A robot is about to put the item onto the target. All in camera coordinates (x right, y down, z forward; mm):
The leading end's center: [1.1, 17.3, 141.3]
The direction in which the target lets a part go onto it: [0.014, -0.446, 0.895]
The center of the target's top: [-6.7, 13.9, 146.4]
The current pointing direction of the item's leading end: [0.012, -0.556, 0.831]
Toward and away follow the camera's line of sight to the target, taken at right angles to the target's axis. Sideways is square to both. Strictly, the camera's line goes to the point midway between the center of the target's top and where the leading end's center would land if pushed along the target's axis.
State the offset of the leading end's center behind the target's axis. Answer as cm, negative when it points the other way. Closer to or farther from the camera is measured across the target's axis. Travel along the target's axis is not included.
0.04

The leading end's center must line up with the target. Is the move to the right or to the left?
Left

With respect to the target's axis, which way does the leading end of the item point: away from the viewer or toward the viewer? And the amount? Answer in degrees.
Toward, 7°

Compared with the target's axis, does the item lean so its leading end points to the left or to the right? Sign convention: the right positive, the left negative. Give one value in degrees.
-1
